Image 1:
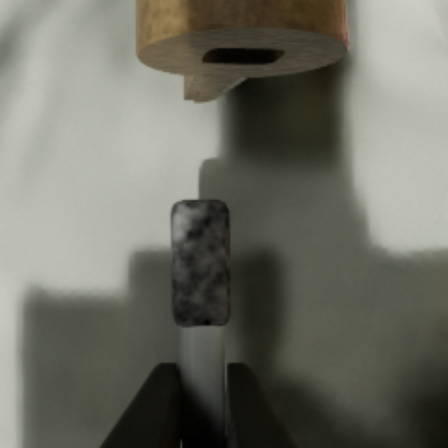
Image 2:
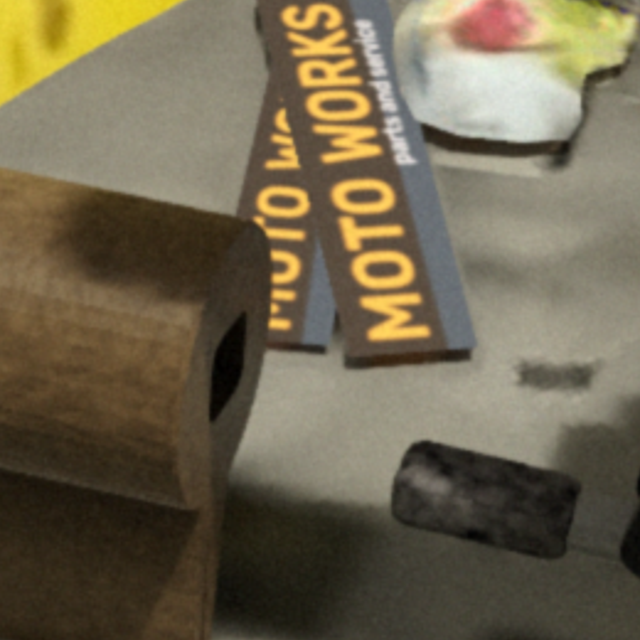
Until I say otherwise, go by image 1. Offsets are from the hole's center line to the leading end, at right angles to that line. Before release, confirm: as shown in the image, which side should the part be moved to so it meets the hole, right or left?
Right
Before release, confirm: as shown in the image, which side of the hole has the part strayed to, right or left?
Left
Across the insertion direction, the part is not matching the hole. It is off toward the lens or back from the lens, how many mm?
Back from the lens, 4.2 mm.
